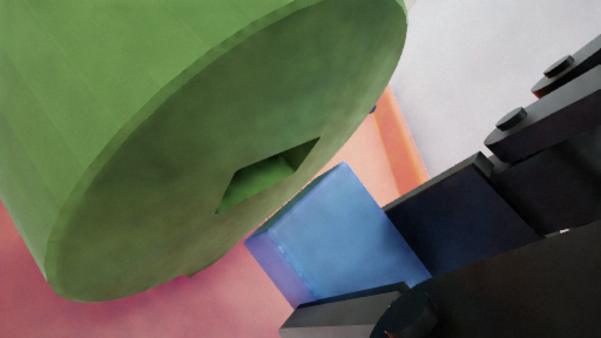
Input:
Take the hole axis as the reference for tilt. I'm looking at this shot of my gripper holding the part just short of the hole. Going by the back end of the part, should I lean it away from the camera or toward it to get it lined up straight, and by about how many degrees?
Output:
Toward the camera, 15°
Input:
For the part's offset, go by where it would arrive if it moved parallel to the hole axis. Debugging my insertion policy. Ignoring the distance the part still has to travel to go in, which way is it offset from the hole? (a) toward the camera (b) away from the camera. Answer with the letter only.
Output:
a
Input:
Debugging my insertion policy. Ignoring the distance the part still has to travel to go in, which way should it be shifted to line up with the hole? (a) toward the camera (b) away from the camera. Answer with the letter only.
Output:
b
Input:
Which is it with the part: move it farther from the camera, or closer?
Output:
Move it farther from the camera, 2.7 mm.
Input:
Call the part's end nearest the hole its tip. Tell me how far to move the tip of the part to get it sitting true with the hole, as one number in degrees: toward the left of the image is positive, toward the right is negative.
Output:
4°
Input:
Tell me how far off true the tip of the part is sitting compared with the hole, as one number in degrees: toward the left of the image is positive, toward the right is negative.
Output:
-4°
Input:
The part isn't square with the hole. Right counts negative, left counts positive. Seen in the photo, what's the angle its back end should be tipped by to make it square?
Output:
-4°
